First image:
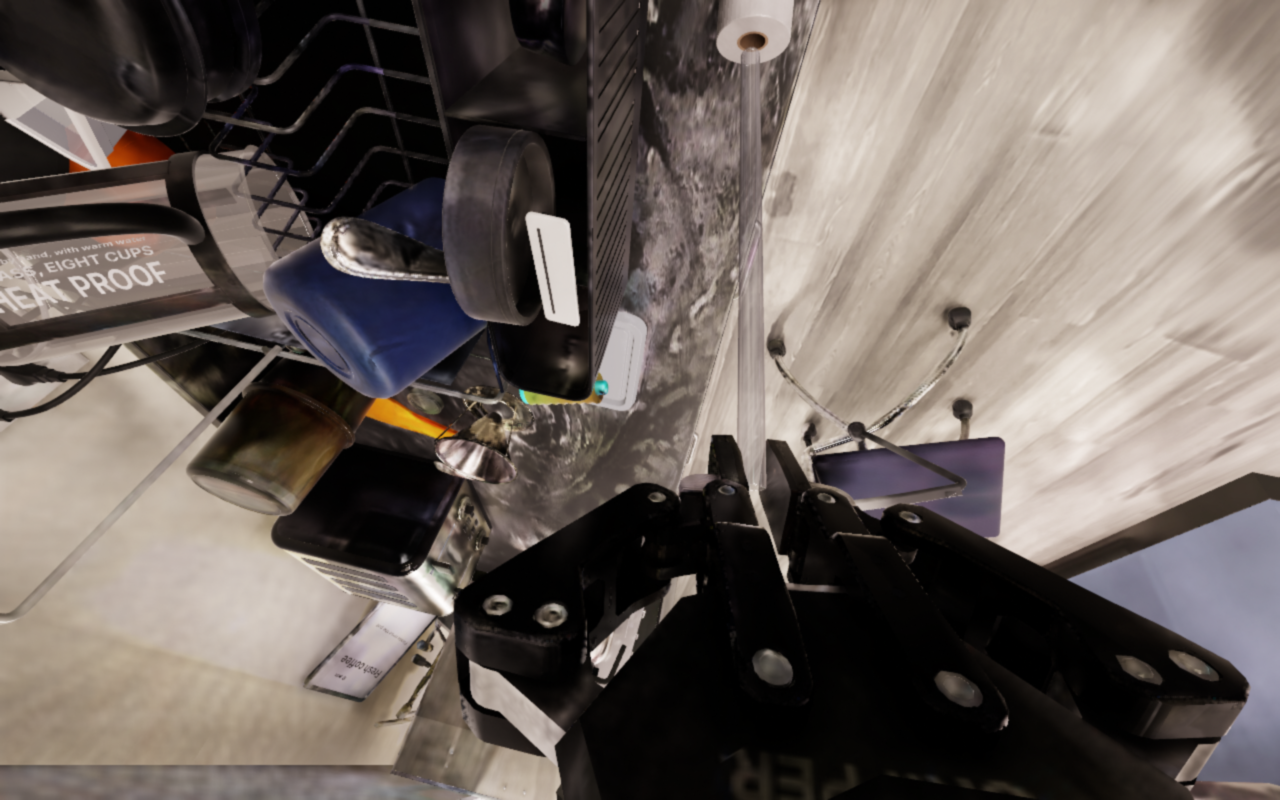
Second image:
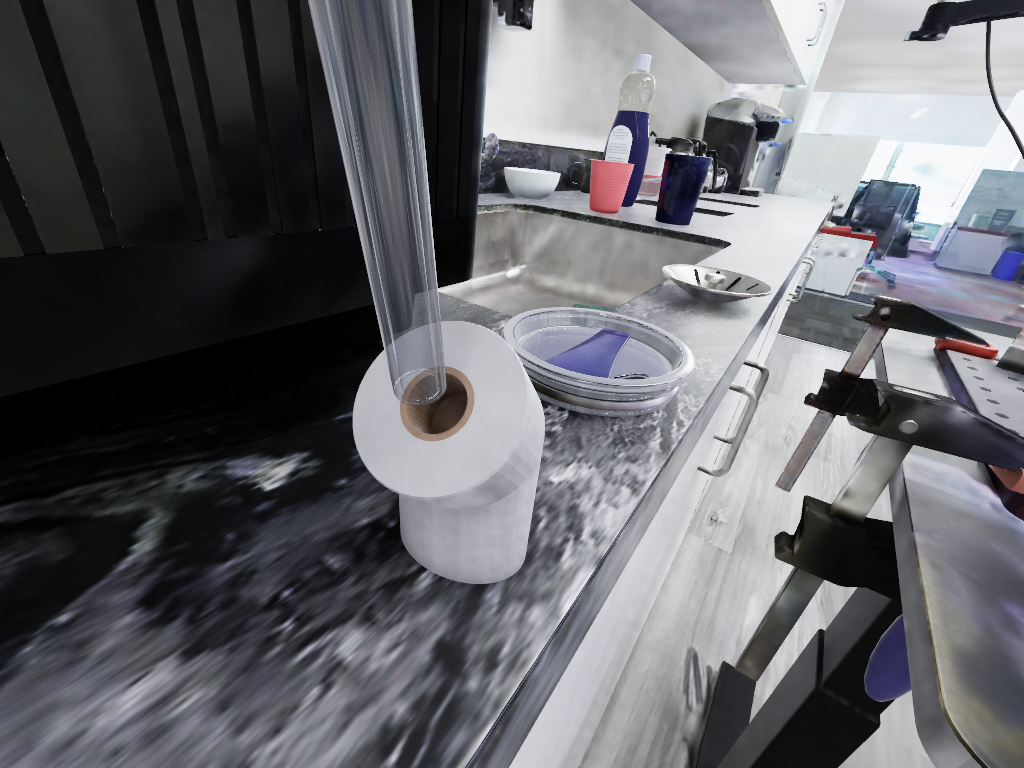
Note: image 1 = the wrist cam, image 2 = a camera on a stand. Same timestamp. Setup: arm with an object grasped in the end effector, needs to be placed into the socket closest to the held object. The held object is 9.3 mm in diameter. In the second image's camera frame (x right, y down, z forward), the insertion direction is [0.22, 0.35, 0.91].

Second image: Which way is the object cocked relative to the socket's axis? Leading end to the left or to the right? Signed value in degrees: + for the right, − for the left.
-14.1
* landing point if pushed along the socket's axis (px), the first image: (751, 41)
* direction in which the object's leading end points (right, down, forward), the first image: [0.09, -0.92, 0.39]
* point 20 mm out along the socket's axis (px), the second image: (386, 360)
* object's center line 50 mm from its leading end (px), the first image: (750, 126)
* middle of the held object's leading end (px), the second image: (420, 386)
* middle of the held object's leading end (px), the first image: (750, 56)
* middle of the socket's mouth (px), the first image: (752, 42)
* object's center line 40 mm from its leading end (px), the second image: (381, 137)
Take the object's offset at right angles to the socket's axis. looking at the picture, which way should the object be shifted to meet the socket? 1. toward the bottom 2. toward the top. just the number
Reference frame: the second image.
1
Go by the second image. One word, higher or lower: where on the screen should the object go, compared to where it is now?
lower
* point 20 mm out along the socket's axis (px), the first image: (748, 84)
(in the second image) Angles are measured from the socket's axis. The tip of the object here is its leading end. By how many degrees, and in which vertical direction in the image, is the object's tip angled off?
23.2° down
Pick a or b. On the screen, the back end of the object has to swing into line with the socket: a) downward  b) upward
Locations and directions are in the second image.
a
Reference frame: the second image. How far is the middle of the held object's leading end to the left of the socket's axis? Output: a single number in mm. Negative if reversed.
0
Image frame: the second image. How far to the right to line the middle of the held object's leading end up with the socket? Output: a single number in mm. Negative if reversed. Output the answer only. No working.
0
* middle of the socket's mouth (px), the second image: (436, 402)
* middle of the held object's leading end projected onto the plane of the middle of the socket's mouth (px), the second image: (435, 399)
